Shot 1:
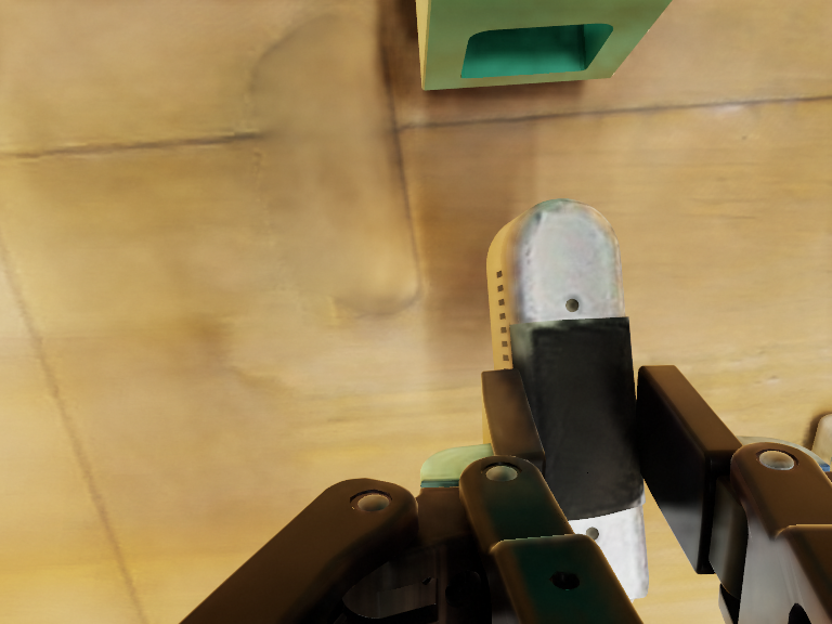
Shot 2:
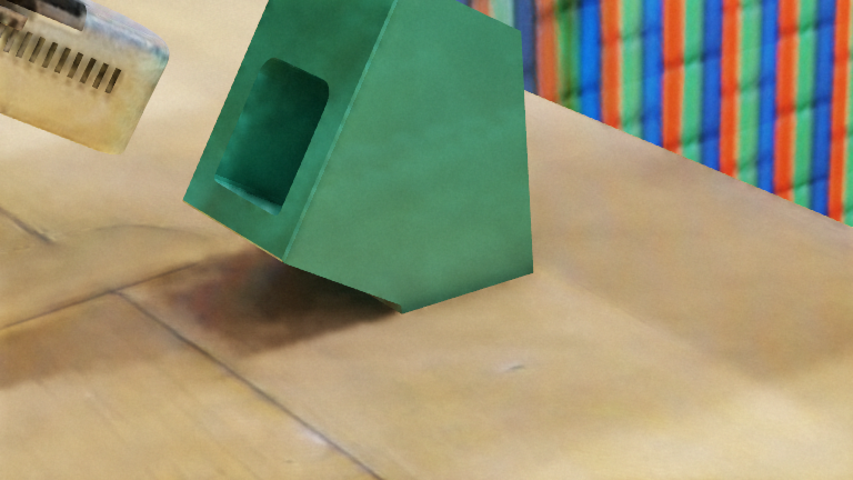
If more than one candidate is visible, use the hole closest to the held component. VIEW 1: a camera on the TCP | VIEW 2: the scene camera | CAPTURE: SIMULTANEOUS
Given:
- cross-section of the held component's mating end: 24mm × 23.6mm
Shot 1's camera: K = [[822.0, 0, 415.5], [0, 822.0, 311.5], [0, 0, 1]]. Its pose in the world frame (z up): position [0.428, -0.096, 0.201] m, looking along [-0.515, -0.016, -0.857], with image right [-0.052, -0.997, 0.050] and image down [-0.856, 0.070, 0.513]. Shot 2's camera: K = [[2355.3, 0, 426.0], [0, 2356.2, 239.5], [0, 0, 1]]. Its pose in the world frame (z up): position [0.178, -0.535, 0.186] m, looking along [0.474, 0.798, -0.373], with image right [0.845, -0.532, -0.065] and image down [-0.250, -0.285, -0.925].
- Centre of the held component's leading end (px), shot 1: (546, 205)
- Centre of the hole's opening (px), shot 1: (532, 52)
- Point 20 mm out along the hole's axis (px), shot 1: (540, 148)
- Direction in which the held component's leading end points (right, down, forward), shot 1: [-0.08, -1.00, 0.03]
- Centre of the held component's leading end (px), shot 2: (142, 95)
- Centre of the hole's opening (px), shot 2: (272, 133)
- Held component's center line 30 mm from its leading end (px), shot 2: (13, 43)
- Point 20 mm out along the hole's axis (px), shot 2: (193, 102)
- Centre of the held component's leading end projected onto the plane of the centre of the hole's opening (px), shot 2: (269, 145)
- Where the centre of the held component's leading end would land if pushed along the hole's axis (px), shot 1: (535, 56)
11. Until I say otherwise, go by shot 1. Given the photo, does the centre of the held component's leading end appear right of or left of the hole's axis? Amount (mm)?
Right, 0.4 mm
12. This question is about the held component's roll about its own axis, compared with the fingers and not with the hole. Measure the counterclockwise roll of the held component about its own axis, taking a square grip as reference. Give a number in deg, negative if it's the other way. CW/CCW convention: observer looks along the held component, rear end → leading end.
-6
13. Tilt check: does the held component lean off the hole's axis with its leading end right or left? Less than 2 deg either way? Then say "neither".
neither
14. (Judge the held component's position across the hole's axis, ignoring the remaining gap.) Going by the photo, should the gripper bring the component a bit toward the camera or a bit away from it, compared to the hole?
A bit toward the camera, 2.6 mm.
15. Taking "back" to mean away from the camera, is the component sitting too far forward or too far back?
too far back
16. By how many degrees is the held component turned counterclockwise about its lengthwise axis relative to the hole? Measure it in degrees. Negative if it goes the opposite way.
-5
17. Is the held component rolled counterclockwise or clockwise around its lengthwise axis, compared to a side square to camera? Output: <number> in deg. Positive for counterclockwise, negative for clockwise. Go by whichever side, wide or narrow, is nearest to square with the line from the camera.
-16
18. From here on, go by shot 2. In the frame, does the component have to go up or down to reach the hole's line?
It has to go up in the frame.
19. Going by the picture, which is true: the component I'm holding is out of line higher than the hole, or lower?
lower
